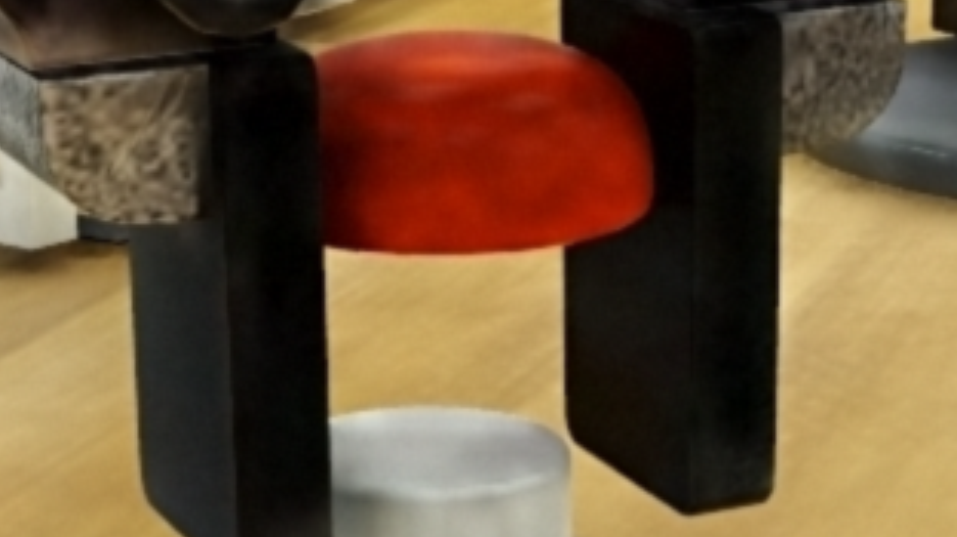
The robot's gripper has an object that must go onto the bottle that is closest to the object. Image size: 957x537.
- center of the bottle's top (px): [424, 445]
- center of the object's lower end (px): [449, 206]
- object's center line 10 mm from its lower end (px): [446, 71]
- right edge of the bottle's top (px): [573, 443]
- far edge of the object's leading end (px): [447, 160]
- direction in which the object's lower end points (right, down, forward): [0.02, 0.94, 0.33]

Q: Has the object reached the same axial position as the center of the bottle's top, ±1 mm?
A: no
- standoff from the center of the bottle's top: 18 mm
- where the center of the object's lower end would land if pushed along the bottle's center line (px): [451, 441]
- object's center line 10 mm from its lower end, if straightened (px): [447, 70]

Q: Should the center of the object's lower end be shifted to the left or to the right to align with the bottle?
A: left

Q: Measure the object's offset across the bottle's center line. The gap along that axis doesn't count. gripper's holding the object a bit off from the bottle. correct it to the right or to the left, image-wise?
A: to the left

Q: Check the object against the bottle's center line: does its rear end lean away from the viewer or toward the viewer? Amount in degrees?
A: 1° toward

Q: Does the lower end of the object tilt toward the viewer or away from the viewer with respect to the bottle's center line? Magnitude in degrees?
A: 1° away
